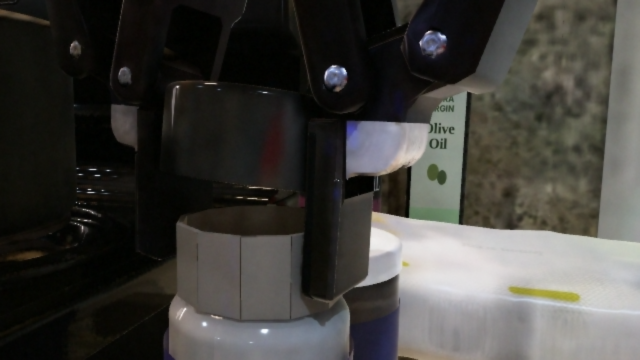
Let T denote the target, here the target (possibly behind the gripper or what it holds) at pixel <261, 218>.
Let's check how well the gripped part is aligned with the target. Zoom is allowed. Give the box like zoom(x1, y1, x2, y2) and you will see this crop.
zoom(120, 20, 460, 360)
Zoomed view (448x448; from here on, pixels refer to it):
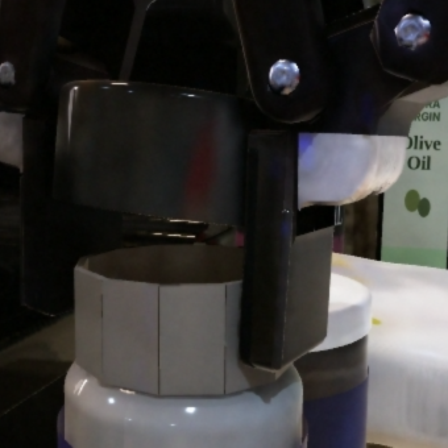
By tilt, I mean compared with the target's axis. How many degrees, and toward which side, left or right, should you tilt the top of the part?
5.2 degrees, left
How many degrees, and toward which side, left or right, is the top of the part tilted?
5.2 degrees, right
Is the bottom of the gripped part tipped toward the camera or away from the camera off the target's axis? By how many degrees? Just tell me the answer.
toward, 5.2 degrees
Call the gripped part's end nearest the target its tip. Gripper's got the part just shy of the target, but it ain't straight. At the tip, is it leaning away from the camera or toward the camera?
Toward
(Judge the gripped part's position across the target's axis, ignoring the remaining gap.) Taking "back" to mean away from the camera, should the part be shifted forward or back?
forward
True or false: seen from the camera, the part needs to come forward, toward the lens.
True
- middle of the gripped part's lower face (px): [178, 216]
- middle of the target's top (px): [187, 261]
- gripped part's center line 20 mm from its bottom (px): [188, 107]
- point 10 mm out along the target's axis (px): [187, 206]
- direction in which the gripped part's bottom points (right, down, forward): [-0.10, 1.00, 0.02]
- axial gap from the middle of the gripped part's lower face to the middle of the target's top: 7.7 mm
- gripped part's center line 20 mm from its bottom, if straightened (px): [178, 106]
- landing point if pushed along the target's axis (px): [178, 258]
